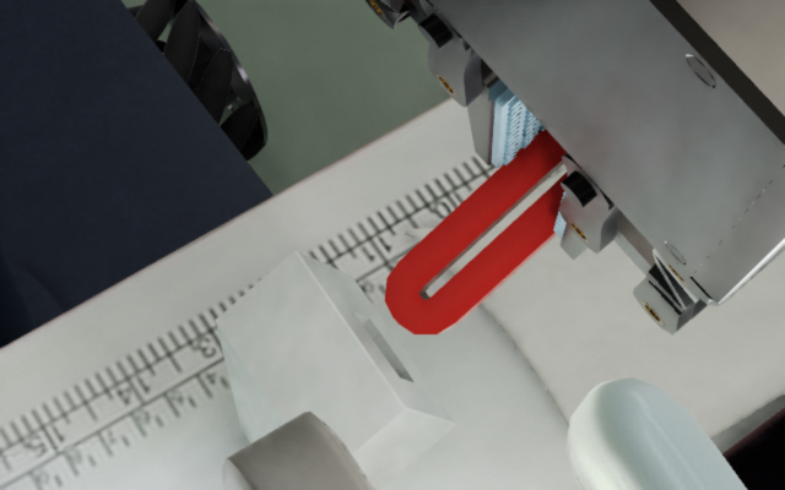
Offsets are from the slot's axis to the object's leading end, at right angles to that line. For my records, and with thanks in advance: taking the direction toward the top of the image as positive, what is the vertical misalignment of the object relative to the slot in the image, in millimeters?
+3 mm

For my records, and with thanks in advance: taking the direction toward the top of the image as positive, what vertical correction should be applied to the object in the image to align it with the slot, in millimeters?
-3 mm

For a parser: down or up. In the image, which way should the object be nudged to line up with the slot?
down

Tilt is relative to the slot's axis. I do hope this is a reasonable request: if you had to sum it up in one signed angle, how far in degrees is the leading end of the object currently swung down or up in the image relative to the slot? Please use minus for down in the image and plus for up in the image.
-1.8°

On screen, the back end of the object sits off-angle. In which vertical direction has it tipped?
Up

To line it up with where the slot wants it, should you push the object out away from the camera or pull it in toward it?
Push out

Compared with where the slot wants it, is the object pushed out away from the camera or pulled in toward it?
Pulled in
